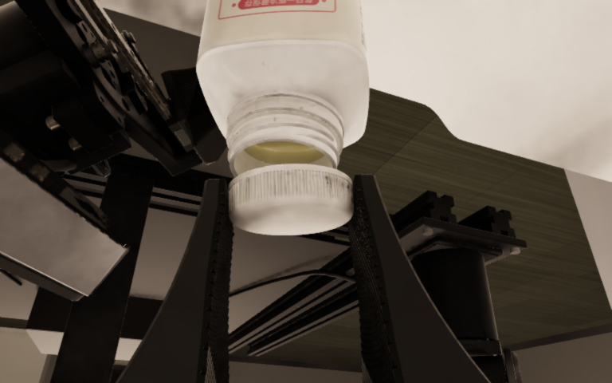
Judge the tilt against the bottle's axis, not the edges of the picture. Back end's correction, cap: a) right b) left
b
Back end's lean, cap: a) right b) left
a
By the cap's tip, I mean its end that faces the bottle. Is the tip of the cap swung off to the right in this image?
No.
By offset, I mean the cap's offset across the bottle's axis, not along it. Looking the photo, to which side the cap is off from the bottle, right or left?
Right
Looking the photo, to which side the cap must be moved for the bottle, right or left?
Left
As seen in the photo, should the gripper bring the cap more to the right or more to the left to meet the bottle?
It should bring it more to the left.
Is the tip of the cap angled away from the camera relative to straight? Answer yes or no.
no
